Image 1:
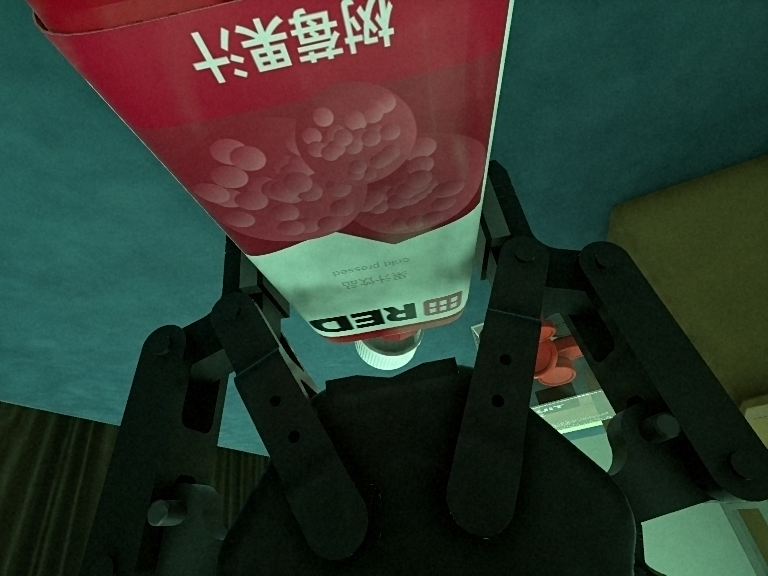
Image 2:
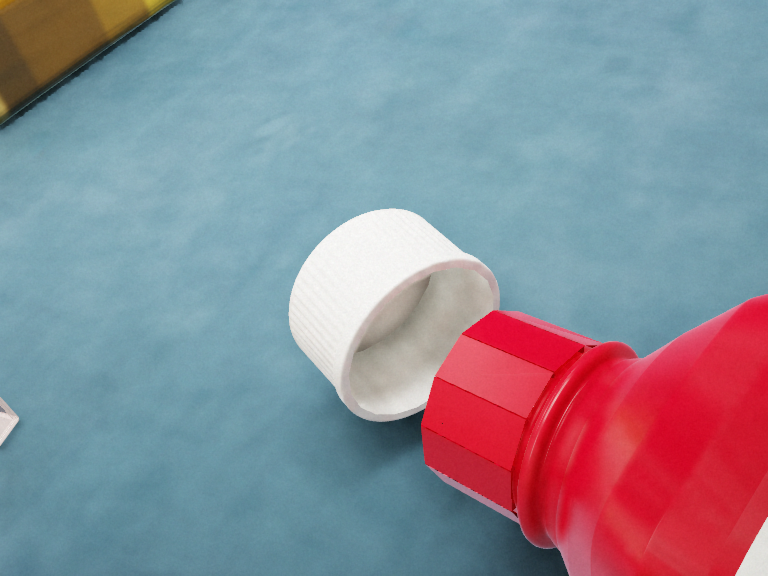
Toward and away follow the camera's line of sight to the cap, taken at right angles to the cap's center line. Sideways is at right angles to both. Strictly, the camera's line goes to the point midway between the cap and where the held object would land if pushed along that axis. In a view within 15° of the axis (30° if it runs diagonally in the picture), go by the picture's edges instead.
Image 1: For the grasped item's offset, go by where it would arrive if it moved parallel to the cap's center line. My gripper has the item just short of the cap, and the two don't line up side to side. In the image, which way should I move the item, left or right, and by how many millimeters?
Left, 0.7 mm
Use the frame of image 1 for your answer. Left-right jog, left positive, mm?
0.7 mm
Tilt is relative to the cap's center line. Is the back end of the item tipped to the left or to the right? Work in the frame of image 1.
left
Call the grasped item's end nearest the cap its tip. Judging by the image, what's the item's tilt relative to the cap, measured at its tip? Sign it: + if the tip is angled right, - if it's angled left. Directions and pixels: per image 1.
11°
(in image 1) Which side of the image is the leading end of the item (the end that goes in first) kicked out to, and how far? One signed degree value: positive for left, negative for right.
-11°
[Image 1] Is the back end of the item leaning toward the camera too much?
Yes
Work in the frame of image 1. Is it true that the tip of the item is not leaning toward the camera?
Yes
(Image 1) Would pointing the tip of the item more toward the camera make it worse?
No
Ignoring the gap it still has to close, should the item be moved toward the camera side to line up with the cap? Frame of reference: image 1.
No
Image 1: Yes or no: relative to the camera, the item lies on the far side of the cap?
No
